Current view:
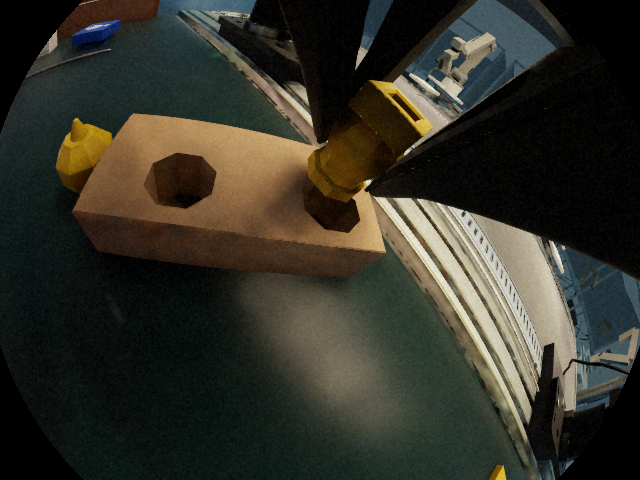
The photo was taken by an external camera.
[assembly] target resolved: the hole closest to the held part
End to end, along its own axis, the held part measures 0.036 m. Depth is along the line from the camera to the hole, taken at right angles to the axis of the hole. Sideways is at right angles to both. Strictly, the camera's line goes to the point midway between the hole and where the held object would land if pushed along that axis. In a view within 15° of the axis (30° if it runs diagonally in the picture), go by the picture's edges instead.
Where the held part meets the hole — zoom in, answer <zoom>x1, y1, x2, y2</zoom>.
<zoom>220, 40, 470, 290</zoom>
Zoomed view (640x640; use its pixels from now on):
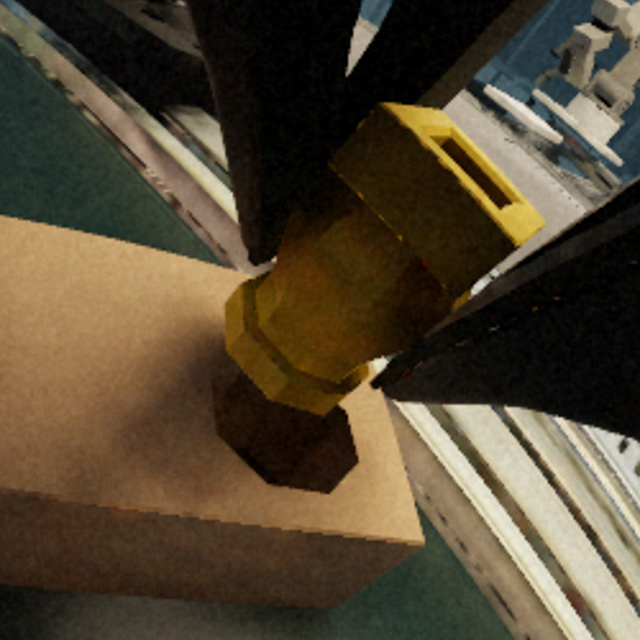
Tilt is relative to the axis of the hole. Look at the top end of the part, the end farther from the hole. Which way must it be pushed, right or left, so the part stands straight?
Left
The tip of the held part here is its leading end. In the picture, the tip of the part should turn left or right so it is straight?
right
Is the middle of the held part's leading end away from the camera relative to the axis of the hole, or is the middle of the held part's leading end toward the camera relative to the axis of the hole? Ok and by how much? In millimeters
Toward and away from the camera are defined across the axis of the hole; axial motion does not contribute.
away, 4.5 mm
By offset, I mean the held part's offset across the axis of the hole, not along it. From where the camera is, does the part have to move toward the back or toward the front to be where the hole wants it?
front
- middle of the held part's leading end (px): (288, 349)
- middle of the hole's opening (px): (287, 421)
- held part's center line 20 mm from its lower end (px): (382, 255)
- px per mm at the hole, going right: 7.2
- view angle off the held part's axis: 53 degrees
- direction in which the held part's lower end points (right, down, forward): [-0.52, 0.39, 0.76]
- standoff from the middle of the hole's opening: 6.8 mm
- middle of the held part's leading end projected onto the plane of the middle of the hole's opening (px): (266, 380)
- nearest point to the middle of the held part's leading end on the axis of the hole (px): (311, 391)
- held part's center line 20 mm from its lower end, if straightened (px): (366, 240)
